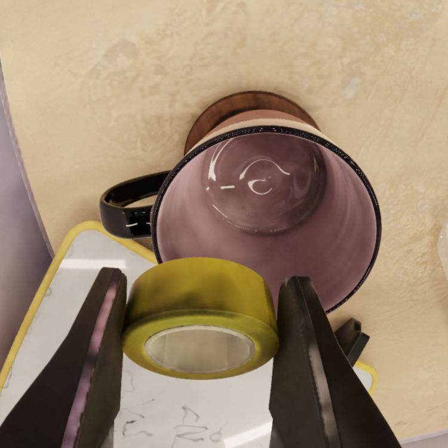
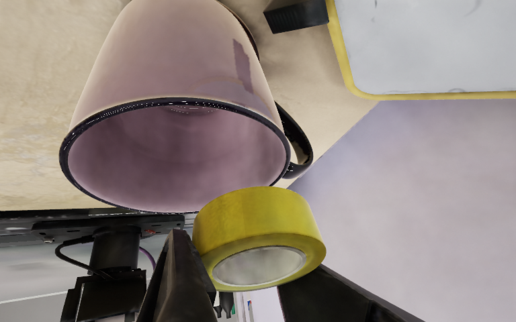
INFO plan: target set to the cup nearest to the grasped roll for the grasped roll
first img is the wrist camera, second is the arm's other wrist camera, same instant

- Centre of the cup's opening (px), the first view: (267, 246)
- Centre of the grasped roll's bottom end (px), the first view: (200, 305)
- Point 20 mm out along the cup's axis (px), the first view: (267, 279)
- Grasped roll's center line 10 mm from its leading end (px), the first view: (199, 331)
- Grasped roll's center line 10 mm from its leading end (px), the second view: (257, 247)
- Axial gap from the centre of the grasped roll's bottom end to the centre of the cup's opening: 25.4 mm
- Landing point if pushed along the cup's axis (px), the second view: (244, 170)
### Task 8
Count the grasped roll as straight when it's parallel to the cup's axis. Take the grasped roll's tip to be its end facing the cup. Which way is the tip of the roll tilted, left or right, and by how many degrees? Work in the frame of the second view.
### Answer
Right, 3 degrees
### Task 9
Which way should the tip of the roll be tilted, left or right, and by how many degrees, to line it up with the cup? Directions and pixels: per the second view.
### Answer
Left, 3 degrees
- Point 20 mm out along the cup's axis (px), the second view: (194, 219)
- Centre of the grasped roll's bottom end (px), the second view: (253, 223)
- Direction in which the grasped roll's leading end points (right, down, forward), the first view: [0.03, -0.64, 0.77]
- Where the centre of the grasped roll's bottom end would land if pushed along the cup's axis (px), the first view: (211, 262)
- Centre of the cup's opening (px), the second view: (193, 176)
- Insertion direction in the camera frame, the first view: [0.20, -0.45, 0.87]
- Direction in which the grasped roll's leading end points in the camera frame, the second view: [-0.15, -0.67, 0.72]
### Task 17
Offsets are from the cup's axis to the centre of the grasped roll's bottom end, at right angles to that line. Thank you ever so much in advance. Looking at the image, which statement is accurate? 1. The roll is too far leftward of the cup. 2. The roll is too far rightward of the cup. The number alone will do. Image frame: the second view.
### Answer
2
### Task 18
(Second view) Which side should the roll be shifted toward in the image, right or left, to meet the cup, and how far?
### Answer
Left, 23.0 mm
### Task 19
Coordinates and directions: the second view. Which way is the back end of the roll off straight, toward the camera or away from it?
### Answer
Toward the camera, by 15°.
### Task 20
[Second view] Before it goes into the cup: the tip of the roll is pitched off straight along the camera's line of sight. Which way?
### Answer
Away from the lens
